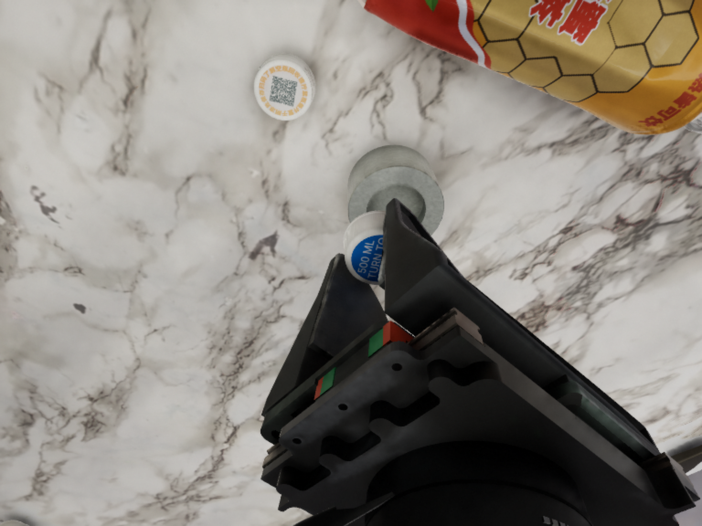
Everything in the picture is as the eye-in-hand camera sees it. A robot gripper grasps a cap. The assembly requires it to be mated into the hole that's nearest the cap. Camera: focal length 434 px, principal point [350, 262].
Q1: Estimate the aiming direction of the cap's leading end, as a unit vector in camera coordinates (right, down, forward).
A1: [-0.01, -0.58, 0.81]

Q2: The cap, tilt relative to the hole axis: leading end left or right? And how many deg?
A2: 0°

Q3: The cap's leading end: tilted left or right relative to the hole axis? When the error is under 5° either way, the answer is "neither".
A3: neither

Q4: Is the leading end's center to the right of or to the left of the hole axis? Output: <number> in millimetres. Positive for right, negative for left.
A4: -11.3

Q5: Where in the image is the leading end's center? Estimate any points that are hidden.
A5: [377, 240]

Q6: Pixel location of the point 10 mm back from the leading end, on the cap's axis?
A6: [379, 252]

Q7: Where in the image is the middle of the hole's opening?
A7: [396, 211]

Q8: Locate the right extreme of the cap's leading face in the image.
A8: [411, 234]

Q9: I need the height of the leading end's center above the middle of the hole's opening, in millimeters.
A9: 40.8 mm

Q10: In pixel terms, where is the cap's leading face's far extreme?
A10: [382, 267]

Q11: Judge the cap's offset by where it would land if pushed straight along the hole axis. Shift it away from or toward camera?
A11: Away

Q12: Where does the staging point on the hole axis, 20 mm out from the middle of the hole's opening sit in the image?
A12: [399, 230]

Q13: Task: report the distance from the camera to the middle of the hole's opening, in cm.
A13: 23.8 cm

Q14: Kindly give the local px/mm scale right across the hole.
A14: 1.9

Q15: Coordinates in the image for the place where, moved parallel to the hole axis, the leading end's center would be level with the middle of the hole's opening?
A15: [372, 200]

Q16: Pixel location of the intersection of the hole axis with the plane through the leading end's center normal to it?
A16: [404, 252]
